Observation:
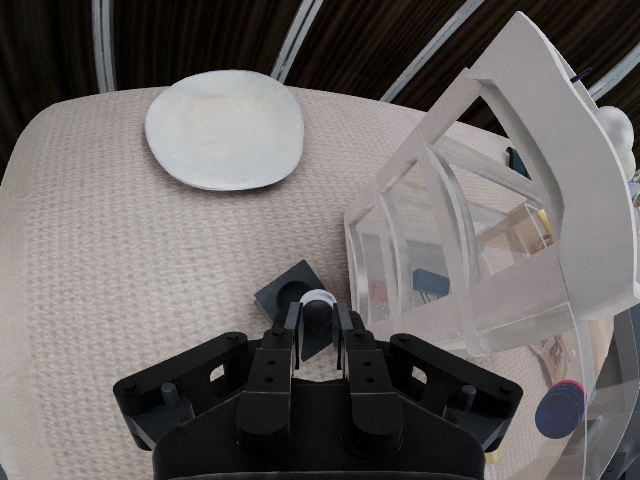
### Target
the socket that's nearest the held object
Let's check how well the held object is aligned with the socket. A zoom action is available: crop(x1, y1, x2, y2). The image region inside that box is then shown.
crop(240, 220, 400, 380)
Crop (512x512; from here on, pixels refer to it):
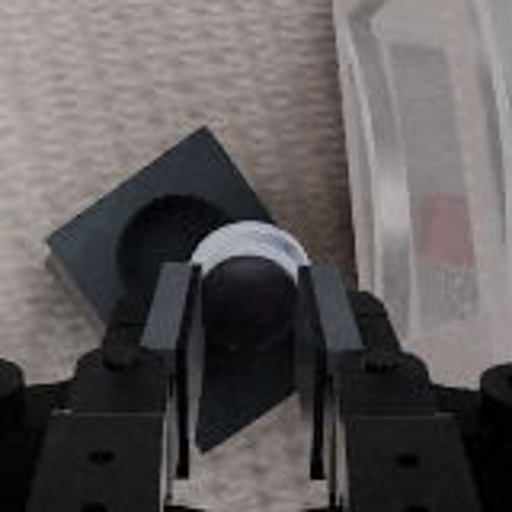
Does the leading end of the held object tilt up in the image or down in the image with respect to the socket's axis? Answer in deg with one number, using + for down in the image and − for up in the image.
-20
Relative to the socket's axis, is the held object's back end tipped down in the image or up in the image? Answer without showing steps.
Down
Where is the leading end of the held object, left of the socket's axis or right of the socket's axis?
Right
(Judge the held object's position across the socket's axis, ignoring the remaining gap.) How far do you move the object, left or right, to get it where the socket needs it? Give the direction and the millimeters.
13.7 mm left
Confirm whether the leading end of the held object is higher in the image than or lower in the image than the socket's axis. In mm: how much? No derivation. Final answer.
Lower, 2.0 mm
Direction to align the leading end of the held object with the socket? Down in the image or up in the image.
Up
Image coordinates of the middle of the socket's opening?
[180, 259]
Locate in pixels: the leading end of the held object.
[249, 275]
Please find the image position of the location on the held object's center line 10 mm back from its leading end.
[250, 301]
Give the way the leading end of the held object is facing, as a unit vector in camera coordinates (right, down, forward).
[-0.01, -0.23, 0.97]
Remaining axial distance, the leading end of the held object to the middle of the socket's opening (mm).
Can't tell exactly from nearly end-on: about 4 to 23 mm. A look from the side would settle it.
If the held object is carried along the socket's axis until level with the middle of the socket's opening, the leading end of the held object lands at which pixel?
[249, 269]
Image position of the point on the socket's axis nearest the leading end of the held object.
[176, 264]
